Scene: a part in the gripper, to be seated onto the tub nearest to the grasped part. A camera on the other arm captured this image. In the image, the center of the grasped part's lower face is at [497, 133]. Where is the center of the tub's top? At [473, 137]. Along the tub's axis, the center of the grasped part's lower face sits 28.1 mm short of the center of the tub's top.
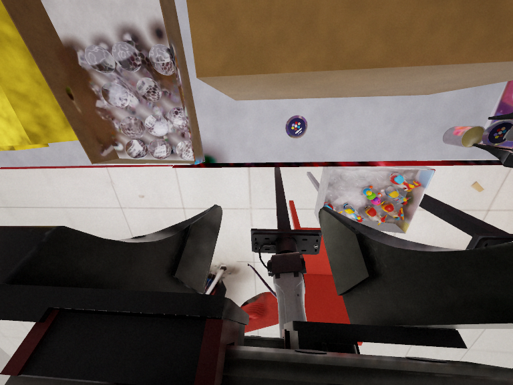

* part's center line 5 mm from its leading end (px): [500, 133]
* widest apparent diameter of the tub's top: 18 px
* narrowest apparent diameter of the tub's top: 11 px
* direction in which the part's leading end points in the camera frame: [0.12, -0.39, 0.91]
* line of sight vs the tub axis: 46 degrees
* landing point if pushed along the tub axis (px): [480, 132]
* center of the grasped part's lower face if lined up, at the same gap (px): [489, 138]
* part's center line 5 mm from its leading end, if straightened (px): [500, 133]
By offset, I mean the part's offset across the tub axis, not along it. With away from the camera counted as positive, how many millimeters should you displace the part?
-9 mm
